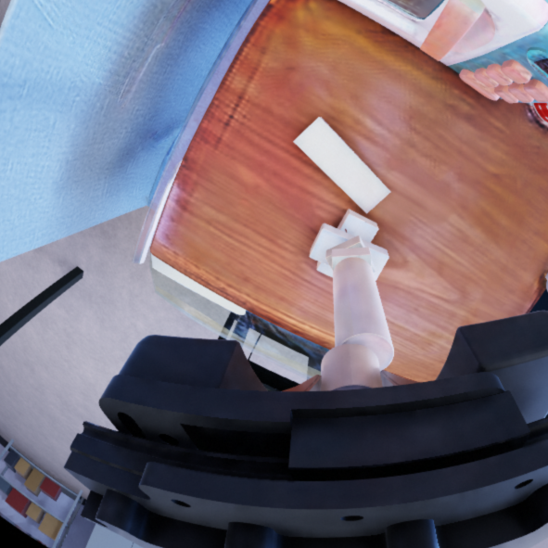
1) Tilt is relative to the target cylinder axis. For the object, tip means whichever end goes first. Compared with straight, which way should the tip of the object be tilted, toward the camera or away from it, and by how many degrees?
Toward the camera, 3.7°

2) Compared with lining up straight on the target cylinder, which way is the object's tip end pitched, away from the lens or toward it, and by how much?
Away from the lens, 3.7°

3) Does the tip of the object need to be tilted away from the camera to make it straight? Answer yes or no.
no

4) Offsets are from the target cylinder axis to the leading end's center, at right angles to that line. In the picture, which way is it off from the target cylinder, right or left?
left

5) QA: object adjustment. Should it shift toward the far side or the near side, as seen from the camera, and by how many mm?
Near side, 3.5 mm

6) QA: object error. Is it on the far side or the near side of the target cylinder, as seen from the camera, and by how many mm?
Far side, 3.5 mm
